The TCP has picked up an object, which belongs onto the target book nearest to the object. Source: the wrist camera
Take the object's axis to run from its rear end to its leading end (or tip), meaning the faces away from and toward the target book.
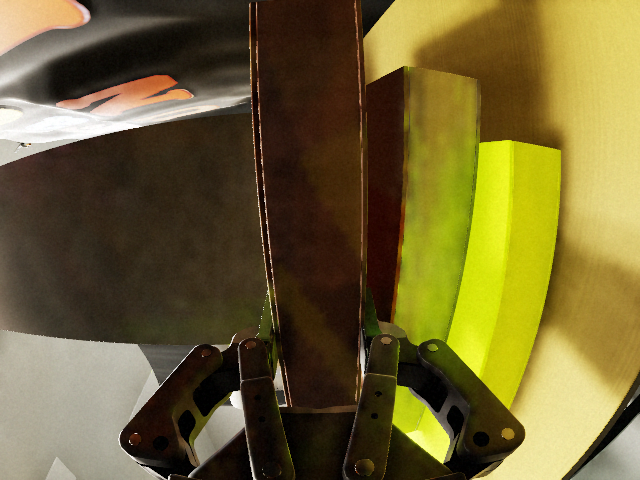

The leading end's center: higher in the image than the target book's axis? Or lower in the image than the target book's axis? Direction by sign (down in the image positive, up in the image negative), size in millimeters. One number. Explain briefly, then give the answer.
Leading end at (339, 255), target book at (351, 257)
Gap along the axis ≈ 11.8 mm
Pushed straight on, it lands at (355, 253)
Its miss has a component of 2.8 px up in the image
Scale that way ≈ 1.36 px/mm
Offset = 2.8 / 1.36 = 2.1 mm
Final answer: -2.1
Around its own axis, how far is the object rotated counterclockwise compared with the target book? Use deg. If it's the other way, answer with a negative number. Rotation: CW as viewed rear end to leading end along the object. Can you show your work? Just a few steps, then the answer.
Across its leading end, its midline runs from (333, 56) to (339, 386)
Matched to the target book, that would run from (333, 55) to (339, 385)
So it's rolled about 1° counterclockwise
Final answer: 1
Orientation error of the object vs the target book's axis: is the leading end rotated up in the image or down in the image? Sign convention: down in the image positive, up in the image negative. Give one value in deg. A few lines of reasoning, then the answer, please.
Leading end at (339, 255)
30 mm back along its center line: (296, 257)
If it were straight, that would be at (296, 258)
The difference has a component of 0.2 px up in the image
At about 1.43 px/mm, that's 0.2 / 1.43 = 0.1 mm
Its rear end leans asin(0.1 / 30) = 0° that way
Final answer: 0
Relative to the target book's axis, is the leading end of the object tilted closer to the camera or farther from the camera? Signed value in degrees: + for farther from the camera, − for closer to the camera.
-4
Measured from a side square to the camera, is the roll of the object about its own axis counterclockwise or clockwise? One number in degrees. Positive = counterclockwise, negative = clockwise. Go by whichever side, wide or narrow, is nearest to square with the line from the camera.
-23
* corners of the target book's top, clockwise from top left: (330, 104), (404, 64), (369, 442), (331, 321)
